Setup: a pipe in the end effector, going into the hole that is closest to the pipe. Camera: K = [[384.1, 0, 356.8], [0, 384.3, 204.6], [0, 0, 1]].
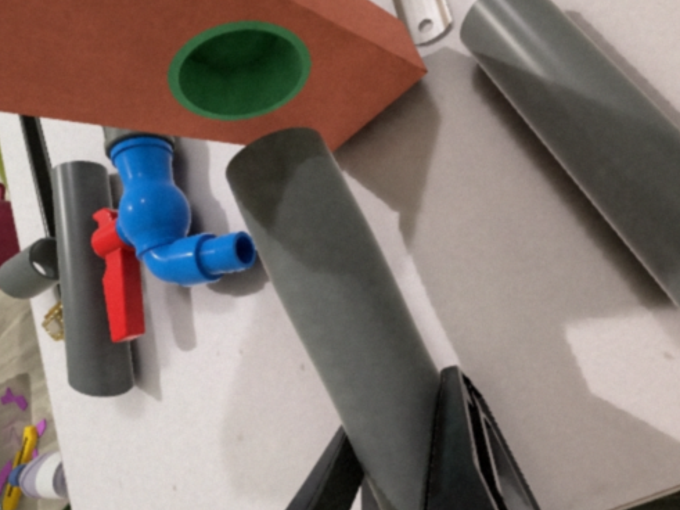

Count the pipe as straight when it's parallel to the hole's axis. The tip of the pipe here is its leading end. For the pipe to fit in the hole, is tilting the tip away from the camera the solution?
Yes
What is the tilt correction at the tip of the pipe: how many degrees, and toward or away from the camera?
3° away from the camera
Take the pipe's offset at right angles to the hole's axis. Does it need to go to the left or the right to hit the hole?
left
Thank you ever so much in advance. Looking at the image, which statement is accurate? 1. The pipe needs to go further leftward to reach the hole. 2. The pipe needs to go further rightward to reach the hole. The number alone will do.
1
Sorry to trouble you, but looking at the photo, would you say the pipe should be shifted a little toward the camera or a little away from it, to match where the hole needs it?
toward
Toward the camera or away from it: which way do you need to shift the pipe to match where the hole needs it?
Toward
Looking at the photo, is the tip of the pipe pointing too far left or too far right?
It's pointing too far left.
